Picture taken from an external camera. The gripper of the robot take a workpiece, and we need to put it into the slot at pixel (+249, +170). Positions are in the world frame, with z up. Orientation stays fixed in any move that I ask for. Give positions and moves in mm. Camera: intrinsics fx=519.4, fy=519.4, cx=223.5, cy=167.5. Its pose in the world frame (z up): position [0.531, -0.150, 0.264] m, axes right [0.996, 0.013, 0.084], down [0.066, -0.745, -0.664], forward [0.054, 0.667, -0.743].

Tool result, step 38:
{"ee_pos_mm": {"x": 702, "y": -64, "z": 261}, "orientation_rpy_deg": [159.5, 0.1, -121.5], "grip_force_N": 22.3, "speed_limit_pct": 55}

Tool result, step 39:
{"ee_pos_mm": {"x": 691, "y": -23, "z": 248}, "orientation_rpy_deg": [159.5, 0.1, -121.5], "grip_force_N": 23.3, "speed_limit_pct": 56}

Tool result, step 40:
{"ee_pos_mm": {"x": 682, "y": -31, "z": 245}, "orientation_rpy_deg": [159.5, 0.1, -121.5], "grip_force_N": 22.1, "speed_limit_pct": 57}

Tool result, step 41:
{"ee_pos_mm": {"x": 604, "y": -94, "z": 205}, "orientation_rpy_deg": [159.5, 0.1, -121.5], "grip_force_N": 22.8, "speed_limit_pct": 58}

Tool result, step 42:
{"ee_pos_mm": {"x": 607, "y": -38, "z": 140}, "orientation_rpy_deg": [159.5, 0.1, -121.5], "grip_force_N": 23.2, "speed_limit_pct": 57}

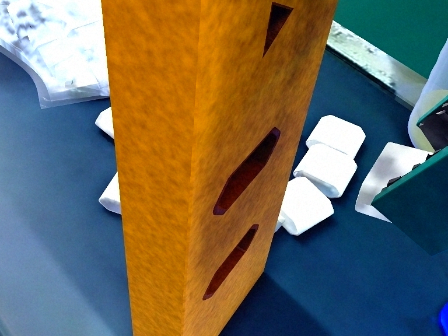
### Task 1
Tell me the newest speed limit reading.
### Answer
57%
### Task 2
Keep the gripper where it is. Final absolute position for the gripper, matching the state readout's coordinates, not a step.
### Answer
{"x": 607, "y": -38, "z": 140}
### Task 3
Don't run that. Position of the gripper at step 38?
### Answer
{"x": 702, "y": -64, "z": 261}
